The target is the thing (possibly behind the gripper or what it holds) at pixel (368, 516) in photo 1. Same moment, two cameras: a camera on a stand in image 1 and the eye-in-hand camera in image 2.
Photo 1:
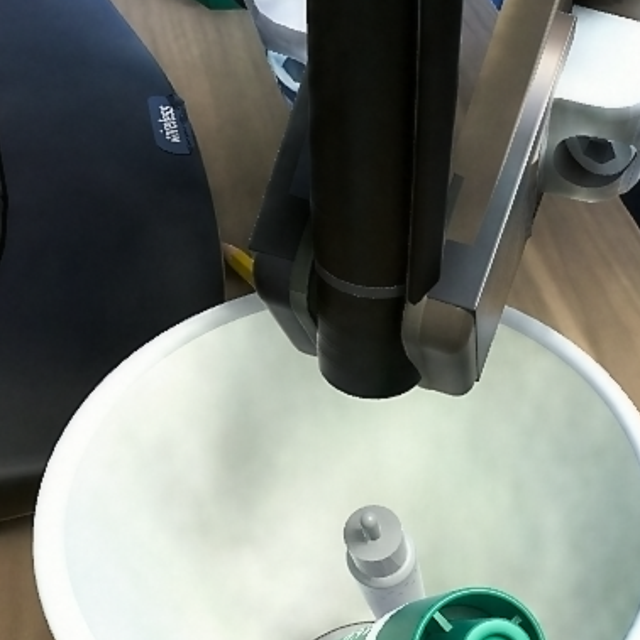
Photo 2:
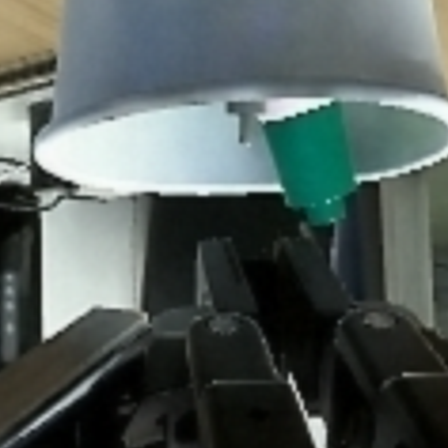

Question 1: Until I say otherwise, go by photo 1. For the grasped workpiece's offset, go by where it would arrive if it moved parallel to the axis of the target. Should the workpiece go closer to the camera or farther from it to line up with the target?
Closer
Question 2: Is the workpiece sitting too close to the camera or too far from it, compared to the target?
Too far
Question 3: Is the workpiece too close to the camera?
No.
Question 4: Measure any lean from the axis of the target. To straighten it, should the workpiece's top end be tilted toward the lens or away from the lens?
Toward the lens, 2.8 degrees.
